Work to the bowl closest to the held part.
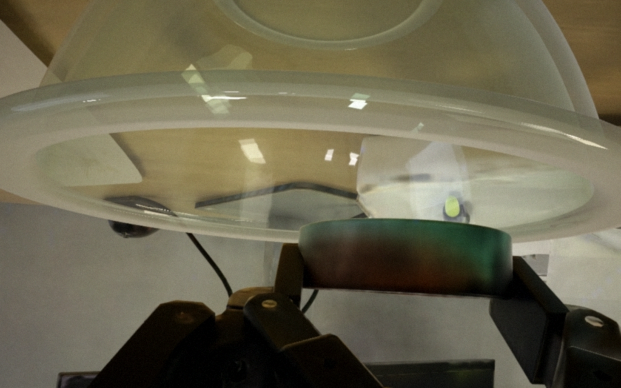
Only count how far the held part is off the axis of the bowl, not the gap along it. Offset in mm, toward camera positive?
-13.4 mm
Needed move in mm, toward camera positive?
13.4 mm
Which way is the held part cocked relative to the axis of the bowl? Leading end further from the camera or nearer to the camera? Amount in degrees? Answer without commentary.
0°
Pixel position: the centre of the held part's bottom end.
[401, 233]
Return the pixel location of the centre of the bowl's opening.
[311, 216]
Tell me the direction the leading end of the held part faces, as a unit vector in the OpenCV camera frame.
[0.06, -0.98, 0.20]
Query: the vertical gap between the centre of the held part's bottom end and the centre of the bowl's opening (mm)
2.3
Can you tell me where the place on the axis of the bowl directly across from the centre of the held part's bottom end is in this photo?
[311, 223]
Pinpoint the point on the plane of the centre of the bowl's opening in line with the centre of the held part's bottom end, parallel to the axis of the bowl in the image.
[401, 226]
